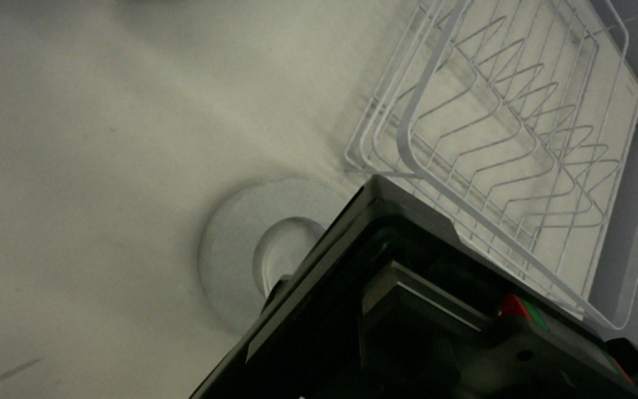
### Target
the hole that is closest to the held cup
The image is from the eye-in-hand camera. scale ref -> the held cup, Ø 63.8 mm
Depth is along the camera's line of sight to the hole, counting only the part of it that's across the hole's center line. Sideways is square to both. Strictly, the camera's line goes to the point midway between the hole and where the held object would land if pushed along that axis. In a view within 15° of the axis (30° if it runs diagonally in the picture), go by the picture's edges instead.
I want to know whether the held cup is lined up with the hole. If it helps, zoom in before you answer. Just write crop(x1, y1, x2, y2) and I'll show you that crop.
crop(190, 150, 400, 360)
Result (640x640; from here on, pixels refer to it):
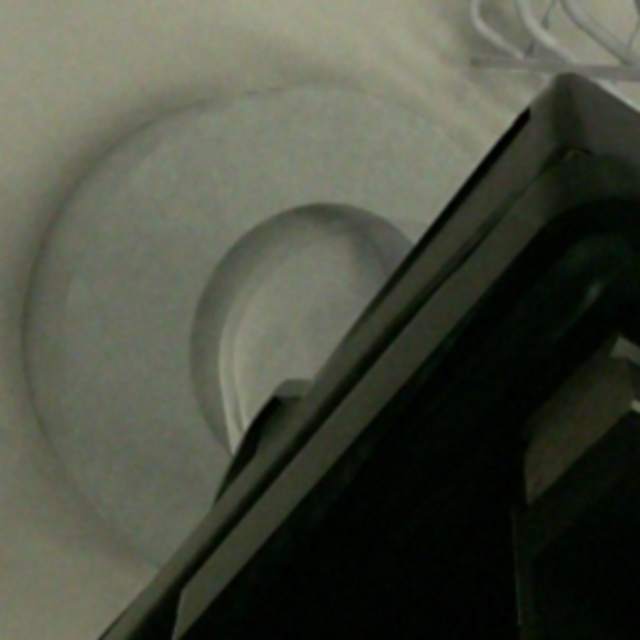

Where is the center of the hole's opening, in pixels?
[324, 343]

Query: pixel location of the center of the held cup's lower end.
[371, 360]

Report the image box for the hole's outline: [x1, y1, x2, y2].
[189, 202, 443, 484]

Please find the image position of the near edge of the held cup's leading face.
[235, 298]

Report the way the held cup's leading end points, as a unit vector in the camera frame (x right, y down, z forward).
[-0.12, -0.25, 0.96]

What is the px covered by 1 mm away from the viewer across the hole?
3.9

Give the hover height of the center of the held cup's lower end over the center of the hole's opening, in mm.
24.5 mm

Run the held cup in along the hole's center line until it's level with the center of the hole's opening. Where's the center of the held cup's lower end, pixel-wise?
[322, 343]

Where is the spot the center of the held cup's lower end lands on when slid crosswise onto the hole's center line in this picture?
[373, 359]

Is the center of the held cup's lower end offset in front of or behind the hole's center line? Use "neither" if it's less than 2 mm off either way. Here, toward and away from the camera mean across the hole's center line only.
neither

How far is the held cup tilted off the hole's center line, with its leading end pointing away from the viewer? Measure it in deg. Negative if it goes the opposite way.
15

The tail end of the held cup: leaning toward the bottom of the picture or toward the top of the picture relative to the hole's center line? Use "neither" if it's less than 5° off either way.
down

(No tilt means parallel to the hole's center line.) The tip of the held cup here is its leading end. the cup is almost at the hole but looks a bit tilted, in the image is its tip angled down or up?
its tip is angled up.
